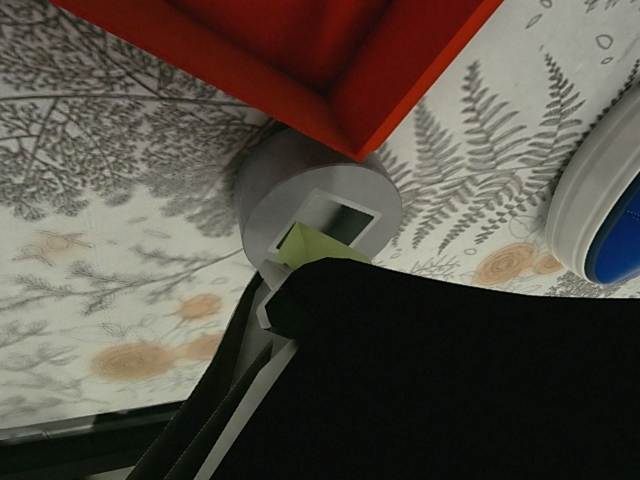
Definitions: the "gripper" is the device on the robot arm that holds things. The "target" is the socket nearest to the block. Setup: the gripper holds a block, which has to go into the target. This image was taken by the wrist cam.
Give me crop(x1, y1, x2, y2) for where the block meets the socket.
crop(100, 90, 430, 420)
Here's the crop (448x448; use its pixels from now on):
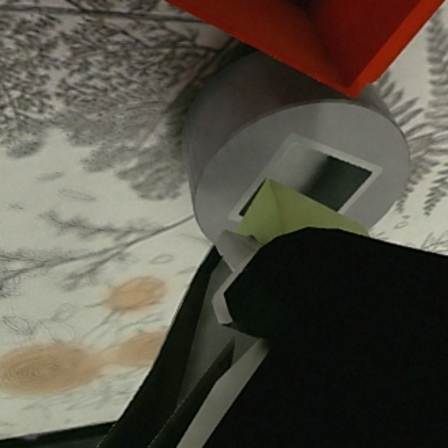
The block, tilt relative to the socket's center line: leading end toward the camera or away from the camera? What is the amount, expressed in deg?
23 degrees away
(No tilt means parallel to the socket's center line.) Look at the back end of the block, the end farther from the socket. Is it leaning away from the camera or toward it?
Toward it
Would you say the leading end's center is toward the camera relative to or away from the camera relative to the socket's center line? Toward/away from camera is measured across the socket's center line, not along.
toward
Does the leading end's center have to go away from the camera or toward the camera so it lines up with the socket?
away
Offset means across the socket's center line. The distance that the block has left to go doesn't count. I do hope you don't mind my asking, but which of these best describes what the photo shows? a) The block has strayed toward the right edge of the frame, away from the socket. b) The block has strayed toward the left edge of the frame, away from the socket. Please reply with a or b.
b
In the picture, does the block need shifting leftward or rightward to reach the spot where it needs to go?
It needs shifting rightward.
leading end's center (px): (287, 248)
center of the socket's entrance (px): (305, 193)
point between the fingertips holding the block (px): (317, 260)
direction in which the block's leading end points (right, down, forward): [-0.17, -0.41, 0.90]
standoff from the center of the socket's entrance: 2.16 cm
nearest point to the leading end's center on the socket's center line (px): (330, 258)
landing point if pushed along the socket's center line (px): (266, 180)
